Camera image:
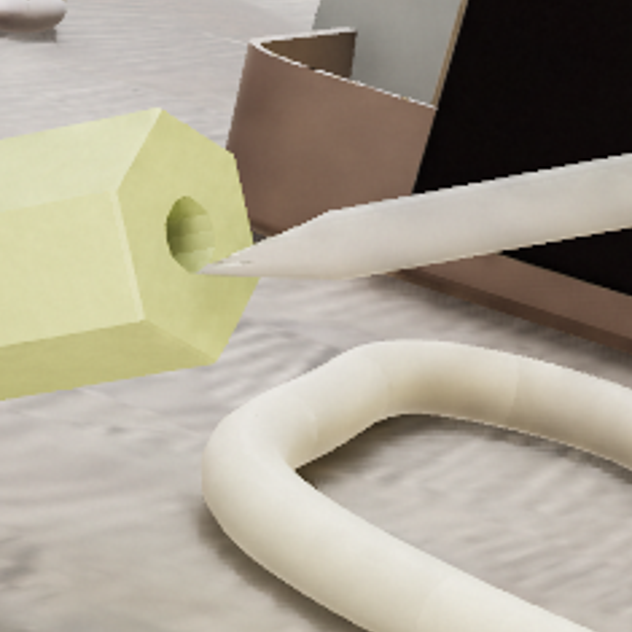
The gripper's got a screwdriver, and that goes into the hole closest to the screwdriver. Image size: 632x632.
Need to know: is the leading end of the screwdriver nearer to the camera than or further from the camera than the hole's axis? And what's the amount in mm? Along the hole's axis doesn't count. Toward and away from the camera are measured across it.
further, 0.3 mm
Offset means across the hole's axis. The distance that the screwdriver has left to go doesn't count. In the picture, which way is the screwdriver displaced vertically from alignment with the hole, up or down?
Down
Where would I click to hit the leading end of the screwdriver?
[213, 269]
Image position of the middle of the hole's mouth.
[190, 235]
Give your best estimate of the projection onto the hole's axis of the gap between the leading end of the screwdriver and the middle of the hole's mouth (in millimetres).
1.5 mm
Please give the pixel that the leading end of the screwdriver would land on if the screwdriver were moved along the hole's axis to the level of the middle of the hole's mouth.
[198, 271]
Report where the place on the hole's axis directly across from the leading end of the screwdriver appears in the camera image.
[205, 232]
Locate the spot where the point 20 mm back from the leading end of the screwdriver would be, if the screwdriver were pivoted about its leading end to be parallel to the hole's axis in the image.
[417, 231]
